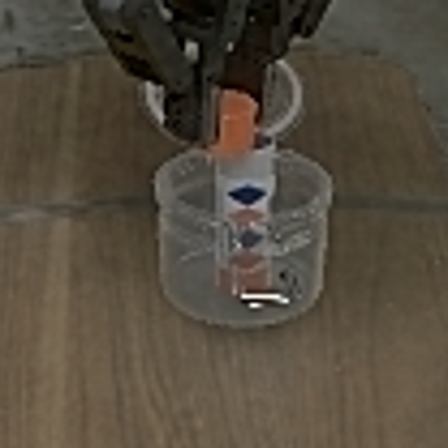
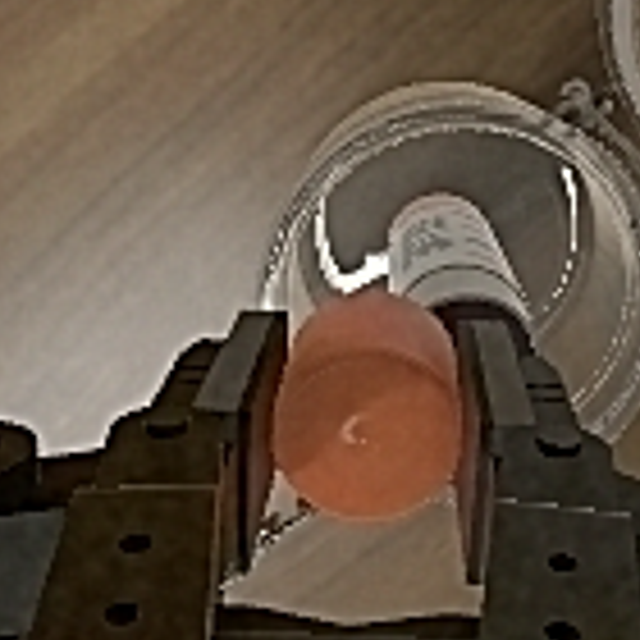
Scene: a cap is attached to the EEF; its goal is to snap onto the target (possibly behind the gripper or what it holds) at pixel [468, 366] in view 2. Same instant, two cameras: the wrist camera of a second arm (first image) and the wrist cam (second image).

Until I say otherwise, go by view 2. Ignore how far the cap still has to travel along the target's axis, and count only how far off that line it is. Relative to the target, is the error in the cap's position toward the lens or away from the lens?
Toward the lens

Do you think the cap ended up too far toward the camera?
Yes

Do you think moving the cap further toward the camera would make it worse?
Yes

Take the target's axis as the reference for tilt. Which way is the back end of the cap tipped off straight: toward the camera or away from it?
The back end is tipped away from the camera.

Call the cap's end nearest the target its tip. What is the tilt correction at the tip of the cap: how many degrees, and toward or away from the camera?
4° away from the camera

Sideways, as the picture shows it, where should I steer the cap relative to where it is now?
Further right

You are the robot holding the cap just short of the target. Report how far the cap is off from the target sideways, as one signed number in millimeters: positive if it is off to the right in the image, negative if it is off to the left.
-15.6 mm
